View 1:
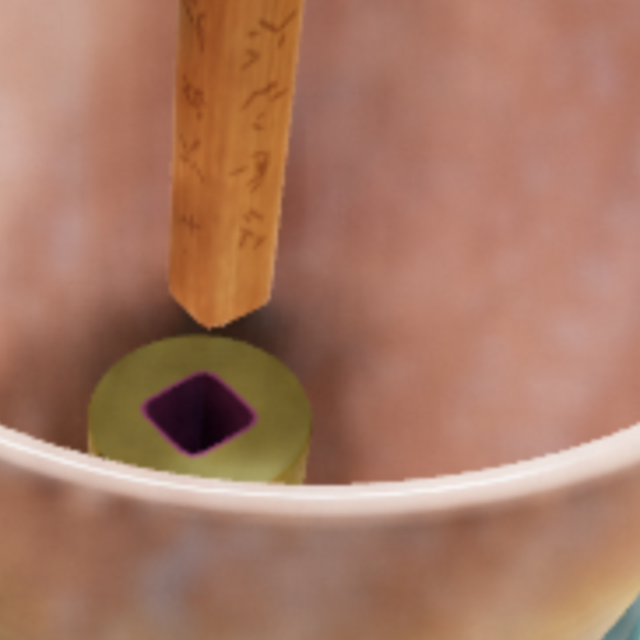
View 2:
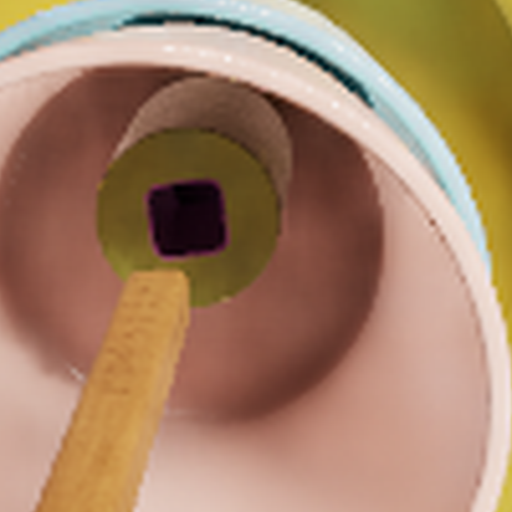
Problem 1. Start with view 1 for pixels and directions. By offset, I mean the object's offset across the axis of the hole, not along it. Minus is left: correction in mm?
-1.0 mm

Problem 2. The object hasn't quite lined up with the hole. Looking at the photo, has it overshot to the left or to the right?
It has overshot to the right.

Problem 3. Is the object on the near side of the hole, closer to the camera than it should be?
Yes

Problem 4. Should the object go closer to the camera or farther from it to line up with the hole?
Farther
